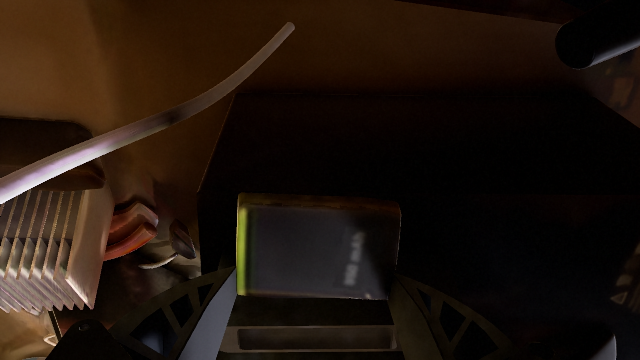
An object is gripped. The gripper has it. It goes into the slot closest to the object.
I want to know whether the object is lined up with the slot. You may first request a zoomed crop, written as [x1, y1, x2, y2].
[210, 100, 470, 360]
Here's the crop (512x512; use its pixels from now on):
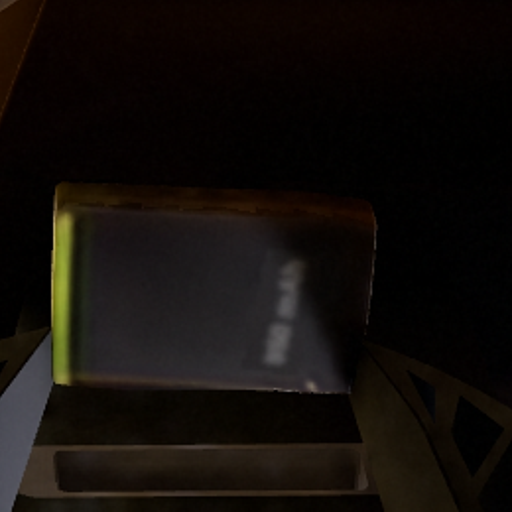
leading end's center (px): (206, 384)
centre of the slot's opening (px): (208, 469)
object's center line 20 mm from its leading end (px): (207, 290)
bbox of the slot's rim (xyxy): [47, 447, 369, 492]
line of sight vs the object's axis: 55°
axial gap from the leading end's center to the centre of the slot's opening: 22.0 mm
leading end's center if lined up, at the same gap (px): (207, 385)
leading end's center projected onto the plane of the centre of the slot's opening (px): (207, 468)

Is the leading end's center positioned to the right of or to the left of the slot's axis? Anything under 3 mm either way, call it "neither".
neither

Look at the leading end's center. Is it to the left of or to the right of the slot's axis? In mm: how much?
left, 0.1 mm

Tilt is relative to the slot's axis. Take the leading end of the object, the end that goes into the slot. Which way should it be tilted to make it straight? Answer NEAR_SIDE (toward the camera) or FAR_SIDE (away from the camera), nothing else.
FAR_SIDE
